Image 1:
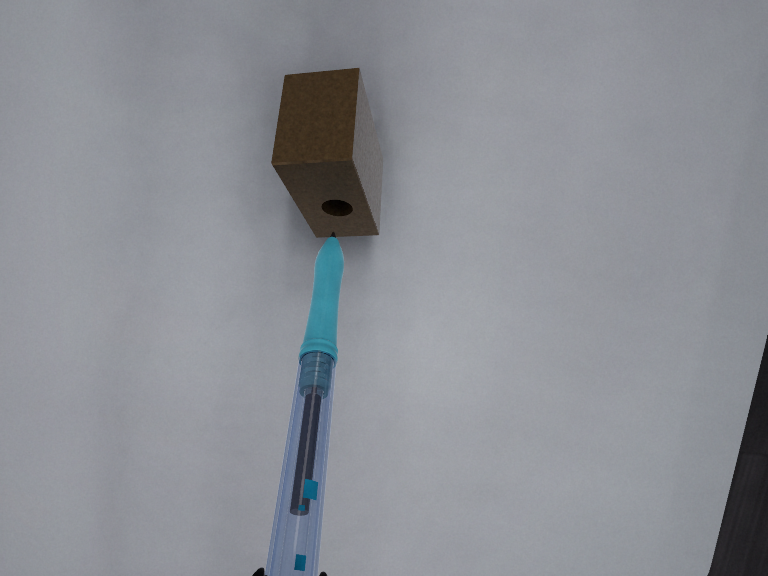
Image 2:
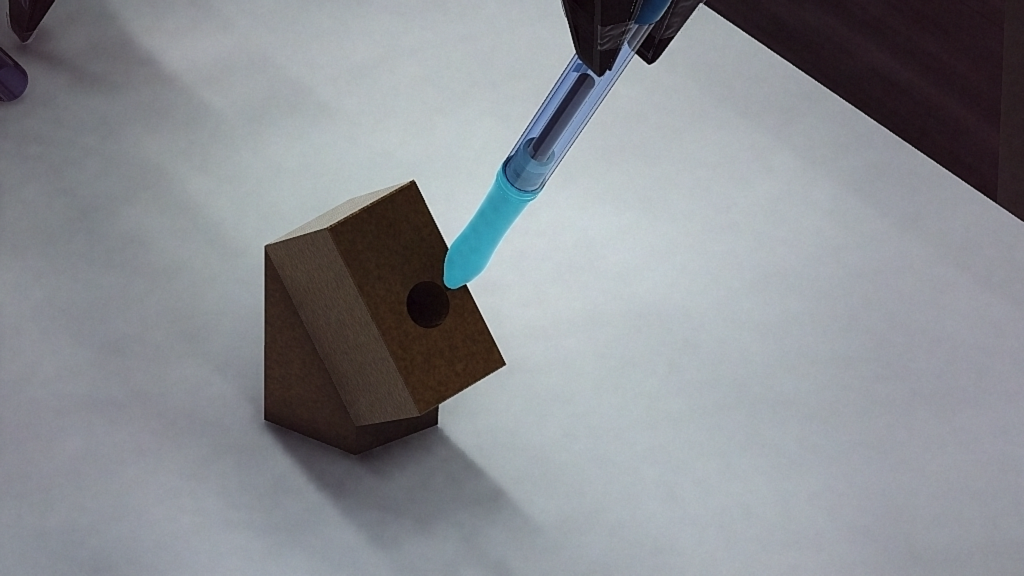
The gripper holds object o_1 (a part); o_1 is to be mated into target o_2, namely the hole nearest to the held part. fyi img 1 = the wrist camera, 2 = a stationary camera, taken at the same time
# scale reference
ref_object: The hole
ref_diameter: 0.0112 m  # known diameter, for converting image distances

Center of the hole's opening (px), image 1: x=337, y=208
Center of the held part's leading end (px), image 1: x=333, y=232
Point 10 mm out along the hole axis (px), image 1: x=334, y=232
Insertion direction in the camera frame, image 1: [0.04, -0.93, 0.37]
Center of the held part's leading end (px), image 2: x=445, y=291
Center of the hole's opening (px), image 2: x=428, y=304
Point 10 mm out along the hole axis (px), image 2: x=446, y=300
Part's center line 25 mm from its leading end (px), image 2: x=479, y=239
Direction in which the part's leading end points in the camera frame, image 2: [-0.33, 0.47, 0.82]
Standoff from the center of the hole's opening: 10.8 mm
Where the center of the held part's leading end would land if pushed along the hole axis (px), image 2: x=424, y=296
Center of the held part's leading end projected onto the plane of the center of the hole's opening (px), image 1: x=336, y=205

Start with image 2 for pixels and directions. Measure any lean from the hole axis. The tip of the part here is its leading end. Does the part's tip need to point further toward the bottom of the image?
No

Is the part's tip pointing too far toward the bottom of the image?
Yes

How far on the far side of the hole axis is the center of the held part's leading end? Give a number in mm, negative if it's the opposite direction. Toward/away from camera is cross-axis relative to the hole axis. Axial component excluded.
-0.4

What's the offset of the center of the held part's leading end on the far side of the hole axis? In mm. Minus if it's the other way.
-0.4
